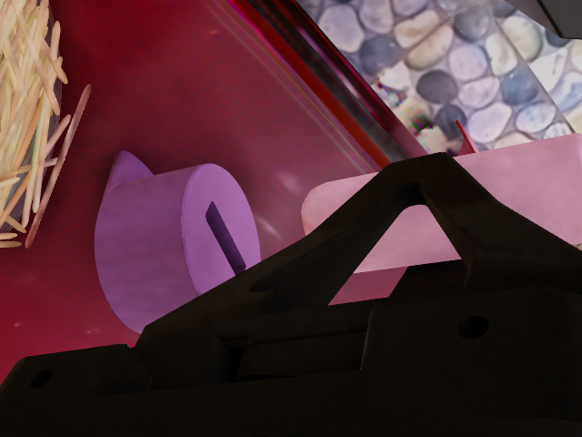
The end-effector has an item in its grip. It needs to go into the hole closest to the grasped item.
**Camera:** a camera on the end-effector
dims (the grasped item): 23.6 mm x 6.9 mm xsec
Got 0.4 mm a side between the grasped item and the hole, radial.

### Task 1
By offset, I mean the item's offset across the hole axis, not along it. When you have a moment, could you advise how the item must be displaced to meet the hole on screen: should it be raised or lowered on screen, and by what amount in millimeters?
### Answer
Raised, 2 mm
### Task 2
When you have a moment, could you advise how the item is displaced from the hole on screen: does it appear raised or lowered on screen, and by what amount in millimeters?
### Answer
Lowered, 2 mm
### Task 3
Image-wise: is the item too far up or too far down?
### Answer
Too far down
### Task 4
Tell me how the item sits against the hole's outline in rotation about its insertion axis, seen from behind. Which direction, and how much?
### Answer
Clockwise, 7 degrees
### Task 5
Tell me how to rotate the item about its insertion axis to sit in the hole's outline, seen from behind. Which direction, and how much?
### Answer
Counterclockwise, 7 degrees
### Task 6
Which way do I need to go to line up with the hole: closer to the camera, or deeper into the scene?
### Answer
Deeper into the scene.
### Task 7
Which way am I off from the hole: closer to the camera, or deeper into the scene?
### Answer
Closer to the camera.
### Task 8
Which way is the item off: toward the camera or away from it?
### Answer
Toward the camera, 8 mm.
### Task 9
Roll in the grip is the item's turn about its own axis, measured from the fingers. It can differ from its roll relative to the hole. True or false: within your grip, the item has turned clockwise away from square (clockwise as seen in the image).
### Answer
True
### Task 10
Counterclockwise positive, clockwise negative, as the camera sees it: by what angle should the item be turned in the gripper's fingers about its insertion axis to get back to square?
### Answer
7°
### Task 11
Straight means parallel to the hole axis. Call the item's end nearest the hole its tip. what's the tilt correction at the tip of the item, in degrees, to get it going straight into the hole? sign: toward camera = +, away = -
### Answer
+5°
